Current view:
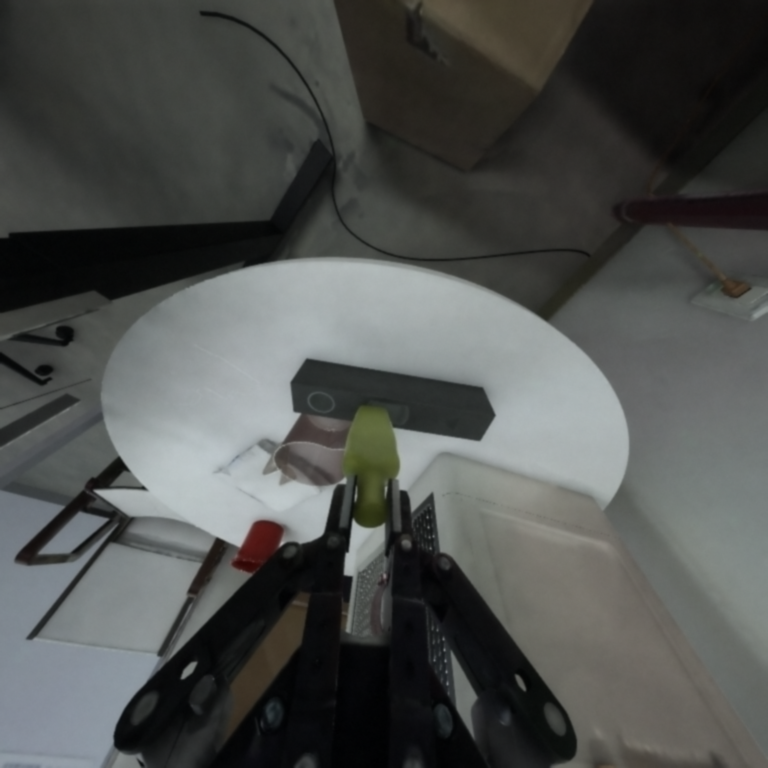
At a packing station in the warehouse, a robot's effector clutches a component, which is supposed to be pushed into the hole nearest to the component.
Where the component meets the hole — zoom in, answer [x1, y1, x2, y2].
[230, 350, 460, 580]
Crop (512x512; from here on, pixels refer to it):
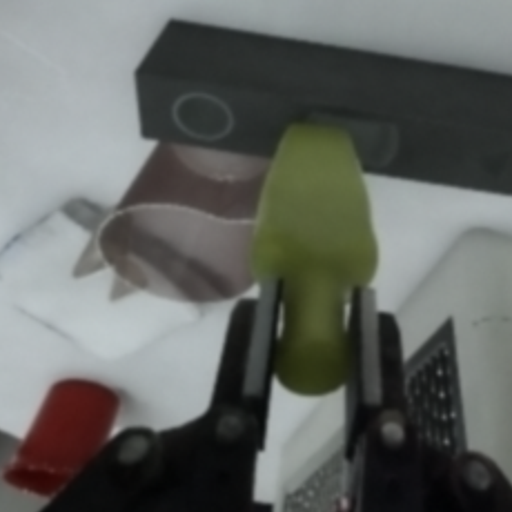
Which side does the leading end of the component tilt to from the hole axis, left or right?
left
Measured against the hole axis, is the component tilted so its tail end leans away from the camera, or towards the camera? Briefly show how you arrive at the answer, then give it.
If it were straight, the component would be seen about 44° from end-on
It's seen about 29° from end-on
Its tail end leans 44 - 29 = 15° towards the camera, so its leading end points away from the camera
Final answer: towards
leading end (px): (316,146)
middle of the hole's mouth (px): (349,140)
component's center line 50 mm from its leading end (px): (315,209)
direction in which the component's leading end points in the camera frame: [-0.04, -0.36, 0.93]
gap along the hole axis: 5.9 mm
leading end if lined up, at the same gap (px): (348,149)
